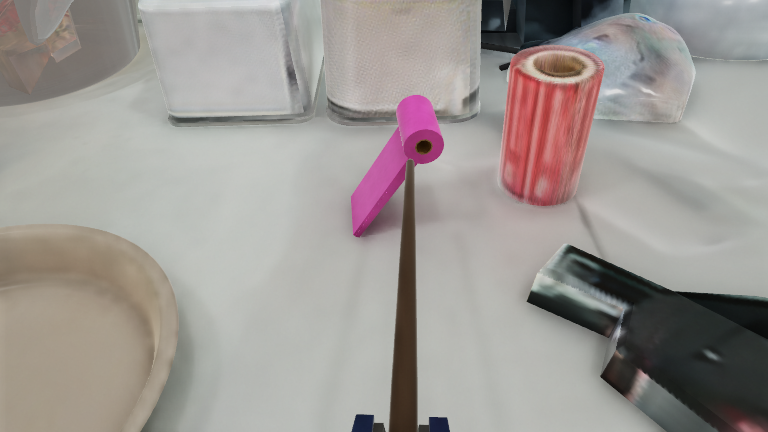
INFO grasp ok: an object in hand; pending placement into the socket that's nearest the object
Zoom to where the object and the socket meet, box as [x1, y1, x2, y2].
[350, 130, 450, 230]
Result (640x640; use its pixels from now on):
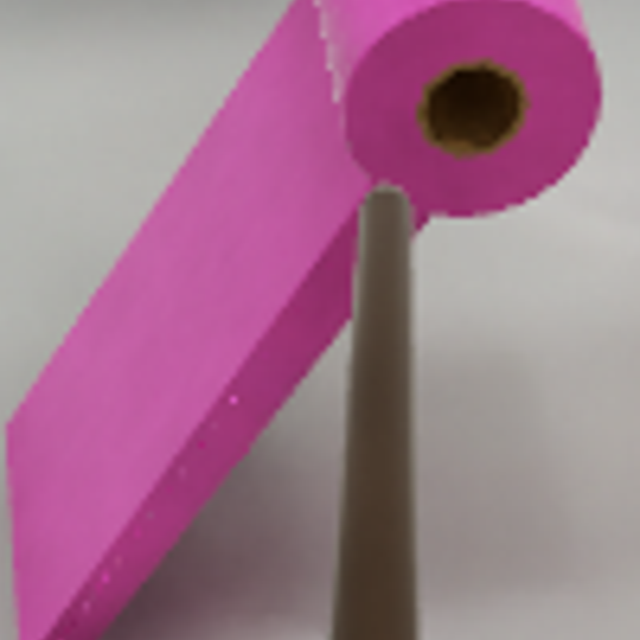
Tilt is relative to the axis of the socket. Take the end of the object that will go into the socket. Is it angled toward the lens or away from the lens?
Away from the lens
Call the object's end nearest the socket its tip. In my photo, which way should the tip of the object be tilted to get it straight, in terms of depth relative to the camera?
Toward the camera
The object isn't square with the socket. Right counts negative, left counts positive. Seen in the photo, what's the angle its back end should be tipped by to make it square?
-5°
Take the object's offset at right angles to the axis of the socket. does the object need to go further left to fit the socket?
no
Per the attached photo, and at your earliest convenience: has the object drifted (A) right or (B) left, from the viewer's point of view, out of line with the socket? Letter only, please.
B
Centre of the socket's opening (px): (472, 109)
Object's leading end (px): (386, 202)
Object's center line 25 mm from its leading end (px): (382, 339)
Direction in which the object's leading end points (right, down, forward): [0.05, -0.49, 0.87]
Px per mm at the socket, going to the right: 12.4
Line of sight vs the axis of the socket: 33°
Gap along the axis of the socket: 10.4 mm
